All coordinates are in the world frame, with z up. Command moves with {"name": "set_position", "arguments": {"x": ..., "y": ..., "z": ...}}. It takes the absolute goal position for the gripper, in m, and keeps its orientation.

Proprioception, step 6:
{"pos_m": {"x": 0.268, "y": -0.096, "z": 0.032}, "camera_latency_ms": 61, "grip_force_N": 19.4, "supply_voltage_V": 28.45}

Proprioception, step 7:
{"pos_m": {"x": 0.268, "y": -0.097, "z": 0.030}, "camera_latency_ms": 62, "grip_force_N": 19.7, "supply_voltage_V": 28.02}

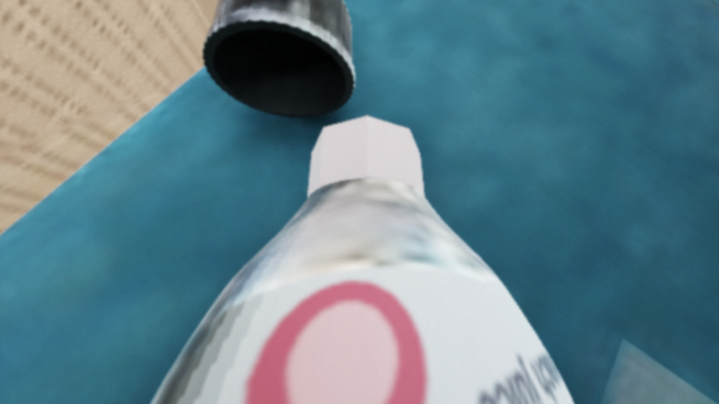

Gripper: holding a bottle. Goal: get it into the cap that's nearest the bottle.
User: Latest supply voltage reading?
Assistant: 28.02 V
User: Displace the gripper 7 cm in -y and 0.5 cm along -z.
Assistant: {"name": "set_position", "arguments": {"x": 0.268, "y": -0.167, "z": 0.025}}
